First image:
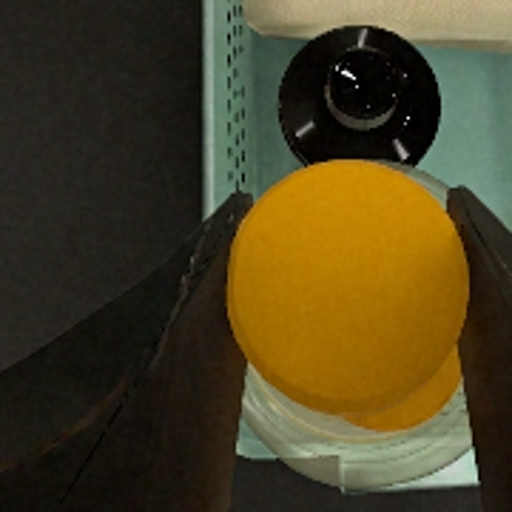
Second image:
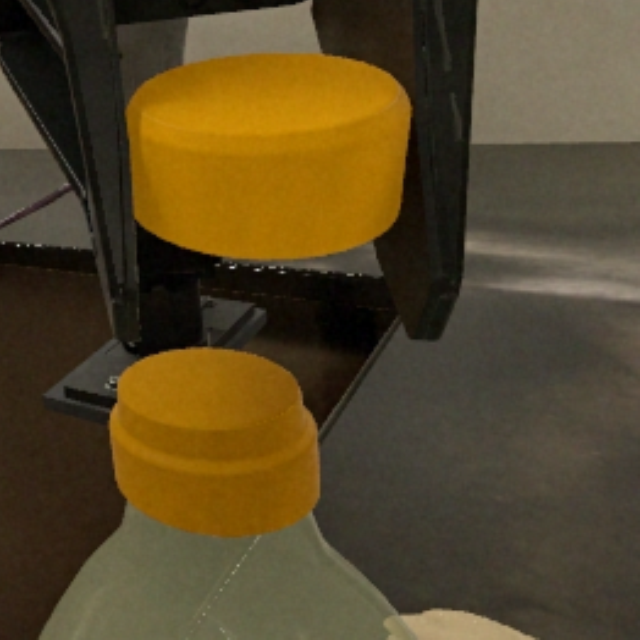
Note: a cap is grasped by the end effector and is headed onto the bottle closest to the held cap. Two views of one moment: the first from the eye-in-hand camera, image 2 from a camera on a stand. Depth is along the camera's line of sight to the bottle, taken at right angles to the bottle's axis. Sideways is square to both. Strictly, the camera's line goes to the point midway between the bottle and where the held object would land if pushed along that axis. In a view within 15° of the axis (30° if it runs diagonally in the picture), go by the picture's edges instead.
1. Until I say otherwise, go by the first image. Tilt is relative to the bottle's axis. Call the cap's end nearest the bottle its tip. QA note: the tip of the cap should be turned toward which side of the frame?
Left
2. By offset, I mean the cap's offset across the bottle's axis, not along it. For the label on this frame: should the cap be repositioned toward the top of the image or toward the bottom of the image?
Bottom
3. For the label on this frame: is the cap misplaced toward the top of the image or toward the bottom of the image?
Top
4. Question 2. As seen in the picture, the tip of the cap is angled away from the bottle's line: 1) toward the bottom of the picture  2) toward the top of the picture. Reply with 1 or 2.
1
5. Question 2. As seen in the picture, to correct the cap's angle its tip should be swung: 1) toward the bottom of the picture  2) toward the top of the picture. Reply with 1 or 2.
2
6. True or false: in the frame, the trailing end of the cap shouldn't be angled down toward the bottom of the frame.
False
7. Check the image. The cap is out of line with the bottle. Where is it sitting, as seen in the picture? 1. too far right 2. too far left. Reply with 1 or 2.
2
